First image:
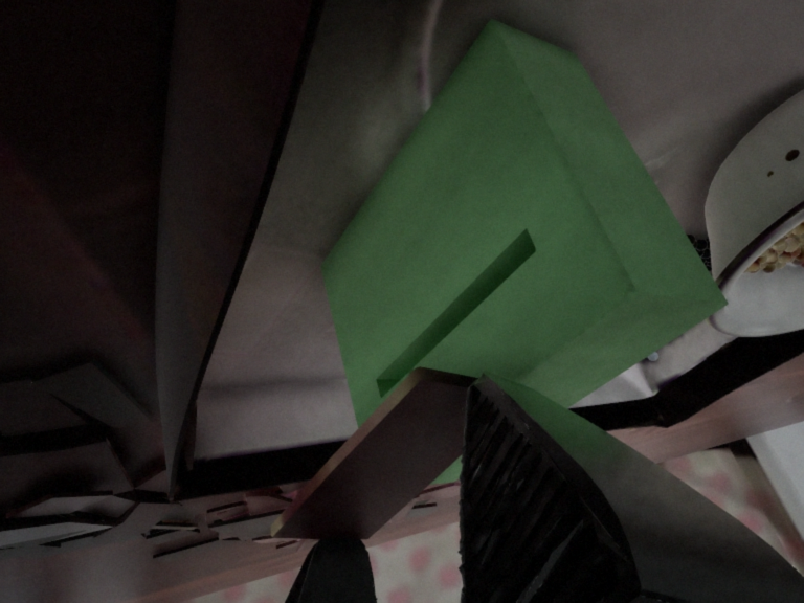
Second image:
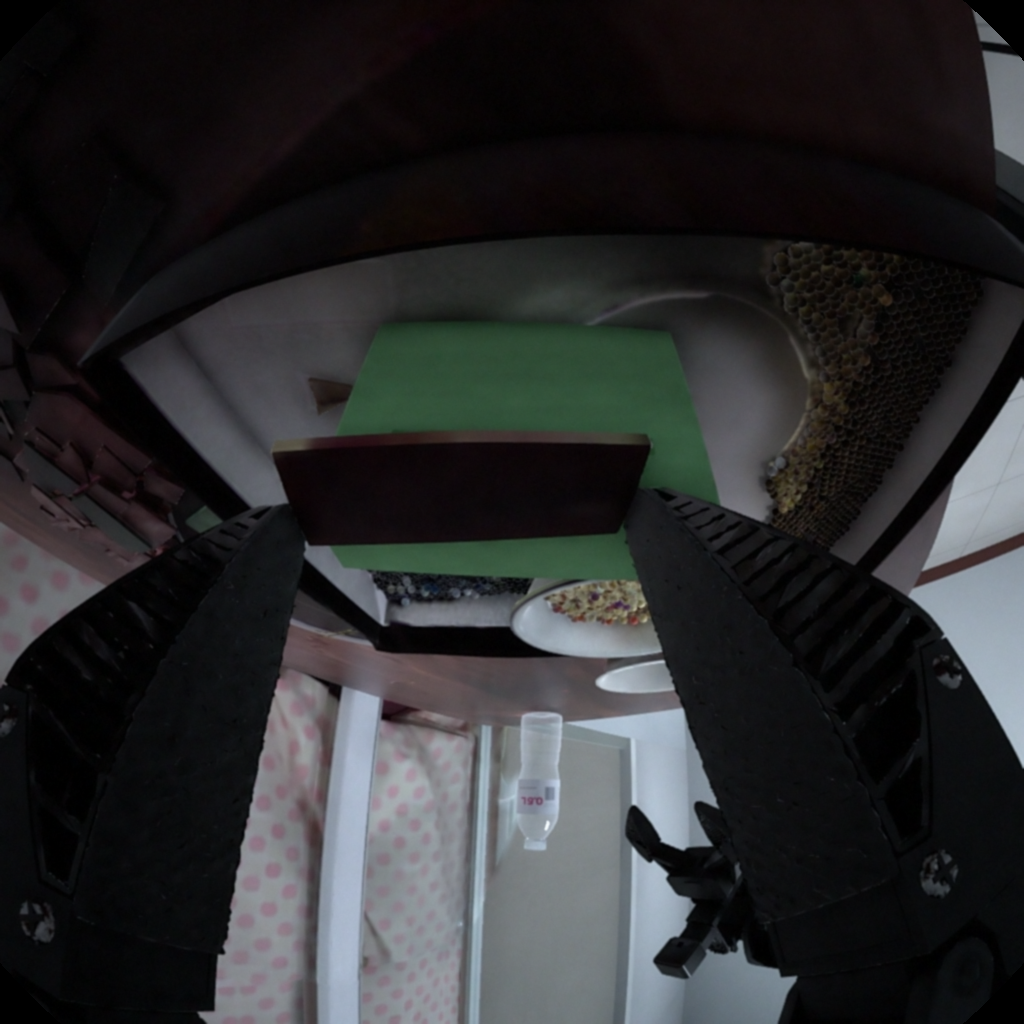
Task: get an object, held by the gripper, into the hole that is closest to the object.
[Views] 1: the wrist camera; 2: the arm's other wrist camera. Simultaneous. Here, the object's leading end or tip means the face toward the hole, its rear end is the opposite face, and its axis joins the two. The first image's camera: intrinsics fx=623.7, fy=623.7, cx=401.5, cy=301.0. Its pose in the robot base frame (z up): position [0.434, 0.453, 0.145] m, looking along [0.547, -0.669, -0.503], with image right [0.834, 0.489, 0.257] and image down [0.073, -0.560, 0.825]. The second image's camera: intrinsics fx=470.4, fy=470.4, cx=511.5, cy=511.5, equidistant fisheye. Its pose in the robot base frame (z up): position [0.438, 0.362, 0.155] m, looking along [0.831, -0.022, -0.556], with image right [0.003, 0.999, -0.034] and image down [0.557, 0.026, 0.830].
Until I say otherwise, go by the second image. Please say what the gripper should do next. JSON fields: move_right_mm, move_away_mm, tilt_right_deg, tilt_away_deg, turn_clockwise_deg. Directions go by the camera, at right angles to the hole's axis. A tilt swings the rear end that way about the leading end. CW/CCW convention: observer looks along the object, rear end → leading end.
{"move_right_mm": 13.2, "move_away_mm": 28.8, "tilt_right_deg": -4, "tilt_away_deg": -7, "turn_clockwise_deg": 7}
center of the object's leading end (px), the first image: (435, 473)
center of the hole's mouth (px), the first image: (443, 325)
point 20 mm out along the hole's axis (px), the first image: (365, 320)
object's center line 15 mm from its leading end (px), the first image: (373, 468)
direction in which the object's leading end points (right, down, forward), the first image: [0.83, 0.21, 0.52]
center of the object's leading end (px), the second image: (462, 538)
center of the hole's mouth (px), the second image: (521, 440)
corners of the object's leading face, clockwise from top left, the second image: (311, 537), (612, 528), (615, 538), (309, 547)
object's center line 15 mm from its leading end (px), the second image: (460, 480)
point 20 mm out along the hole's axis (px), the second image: (522, 372)
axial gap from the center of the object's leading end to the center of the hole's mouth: 6.0 mm
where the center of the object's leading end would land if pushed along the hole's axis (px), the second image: (464, 554)
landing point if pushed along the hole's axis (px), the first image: (458, 471)
